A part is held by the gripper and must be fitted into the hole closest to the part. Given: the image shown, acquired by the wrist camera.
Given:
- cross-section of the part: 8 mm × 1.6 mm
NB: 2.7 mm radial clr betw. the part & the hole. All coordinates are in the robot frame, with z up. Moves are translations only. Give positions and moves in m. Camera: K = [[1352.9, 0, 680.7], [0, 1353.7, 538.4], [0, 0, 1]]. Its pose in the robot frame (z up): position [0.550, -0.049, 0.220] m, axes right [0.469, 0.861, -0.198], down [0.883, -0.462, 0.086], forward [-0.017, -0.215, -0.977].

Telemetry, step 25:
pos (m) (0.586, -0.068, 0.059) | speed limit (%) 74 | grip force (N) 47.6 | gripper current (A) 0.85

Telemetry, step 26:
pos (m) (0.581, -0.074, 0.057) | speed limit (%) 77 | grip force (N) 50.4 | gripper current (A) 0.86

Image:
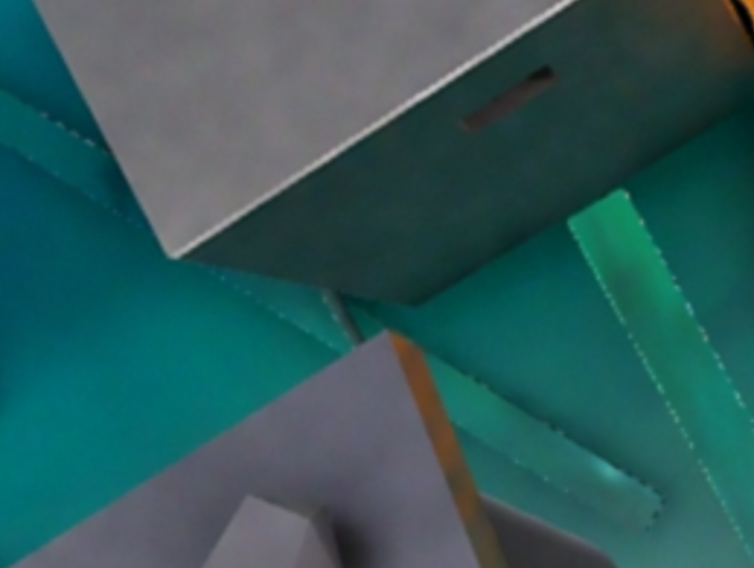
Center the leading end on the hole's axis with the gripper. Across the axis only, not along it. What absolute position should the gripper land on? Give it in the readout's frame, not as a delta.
(0.581, -0.077, 0.060)

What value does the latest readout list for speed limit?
77%

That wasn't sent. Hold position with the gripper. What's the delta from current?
(0.000, 0.000, 0.000)

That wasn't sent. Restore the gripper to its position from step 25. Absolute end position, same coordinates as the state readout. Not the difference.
(0.586, -0.068, 0.059)
